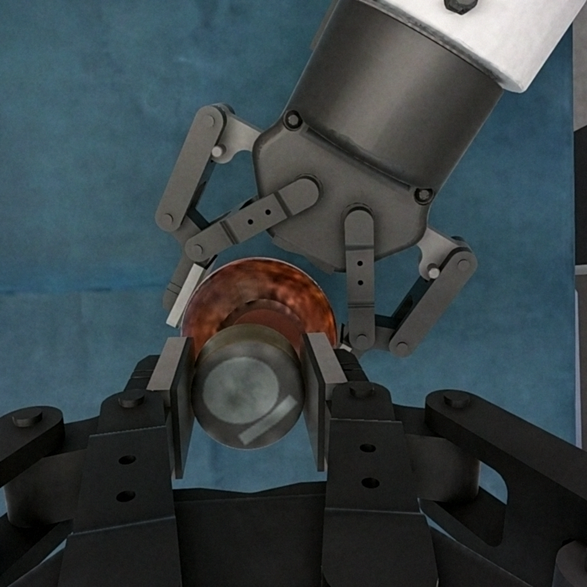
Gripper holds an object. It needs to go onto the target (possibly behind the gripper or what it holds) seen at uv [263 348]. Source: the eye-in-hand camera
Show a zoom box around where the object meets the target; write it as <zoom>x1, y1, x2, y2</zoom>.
<zoom>140, 250, 330, 440</zoom>
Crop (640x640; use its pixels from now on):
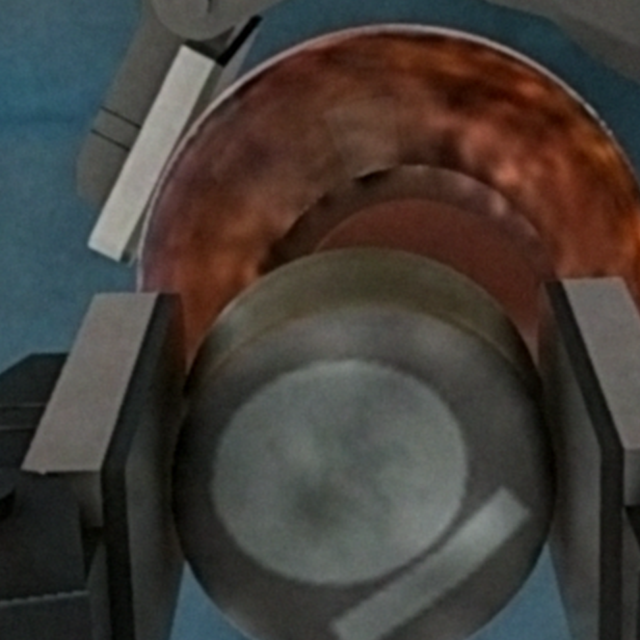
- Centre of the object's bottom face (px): (363, 424)
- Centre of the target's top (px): (417, 332)
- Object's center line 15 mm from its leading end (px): (366, 480)
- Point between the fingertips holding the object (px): (364, 424)
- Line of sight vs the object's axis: 16°
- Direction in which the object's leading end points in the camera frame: [-0.09, -0.14, 0.99]
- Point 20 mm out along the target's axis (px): (426, 354)
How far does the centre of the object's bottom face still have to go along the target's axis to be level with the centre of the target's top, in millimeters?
Can't tell exactly when looking along the axis: probably 9 to 28 mm. A look from the side would help.
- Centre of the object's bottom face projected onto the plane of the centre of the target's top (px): (361, 390)
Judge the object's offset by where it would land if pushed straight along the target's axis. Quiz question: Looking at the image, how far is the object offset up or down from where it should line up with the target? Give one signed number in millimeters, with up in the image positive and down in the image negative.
-6 mm
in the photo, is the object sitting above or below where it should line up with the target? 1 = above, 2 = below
2
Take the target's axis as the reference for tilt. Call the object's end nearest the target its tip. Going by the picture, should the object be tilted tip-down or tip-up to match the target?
tip-down
